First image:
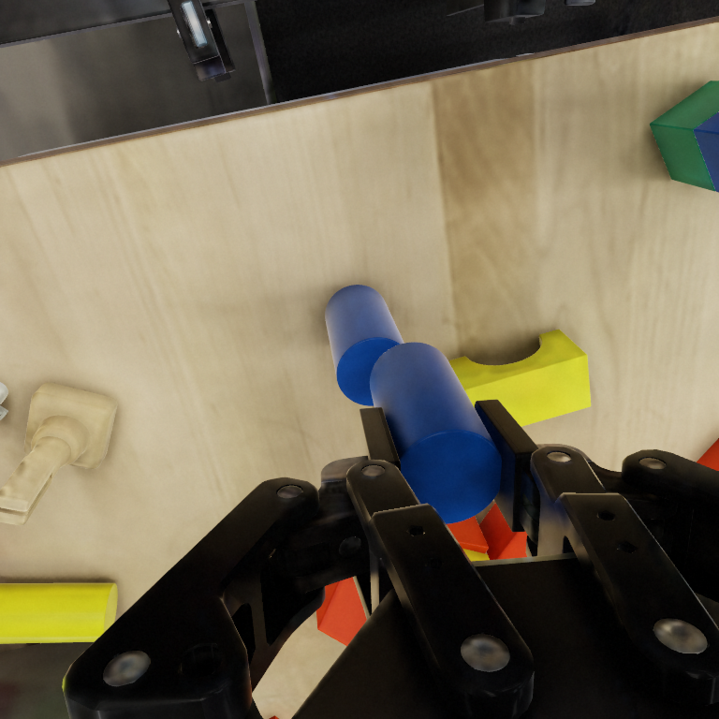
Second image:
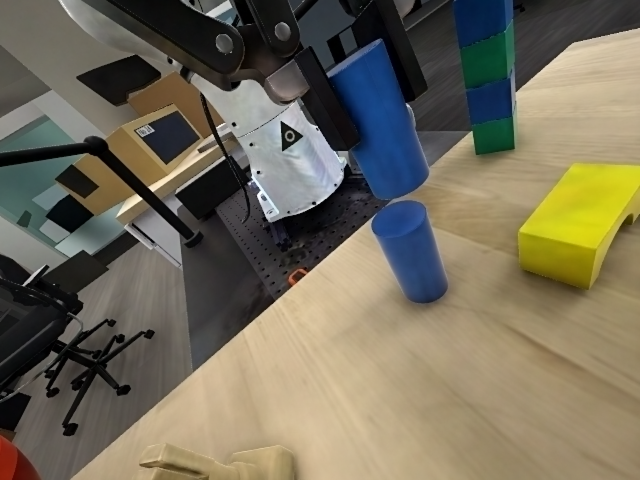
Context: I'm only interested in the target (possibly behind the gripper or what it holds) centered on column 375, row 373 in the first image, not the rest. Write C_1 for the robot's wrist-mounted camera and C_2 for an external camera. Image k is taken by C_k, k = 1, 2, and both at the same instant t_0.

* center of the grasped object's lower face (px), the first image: [410, 380]
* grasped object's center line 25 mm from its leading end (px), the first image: [423, 414]
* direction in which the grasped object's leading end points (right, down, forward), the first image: [-0.08, -0.40, 0.91]
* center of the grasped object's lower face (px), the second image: [400, 181]
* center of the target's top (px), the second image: [397, 217]
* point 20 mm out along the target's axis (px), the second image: [385, 187]
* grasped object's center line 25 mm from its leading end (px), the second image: [381, 138]
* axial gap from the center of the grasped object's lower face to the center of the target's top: 14.7 mm
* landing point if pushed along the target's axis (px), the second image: [408, 203]
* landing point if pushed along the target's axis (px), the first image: [402, 361]

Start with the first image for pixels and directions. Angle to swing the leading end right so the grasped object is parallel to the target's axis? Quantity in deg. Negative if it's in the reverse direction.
-1

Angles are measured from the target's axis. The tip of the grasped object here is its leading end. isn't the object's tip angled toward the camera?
no

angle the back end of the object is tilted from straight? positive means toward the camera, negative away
+4°
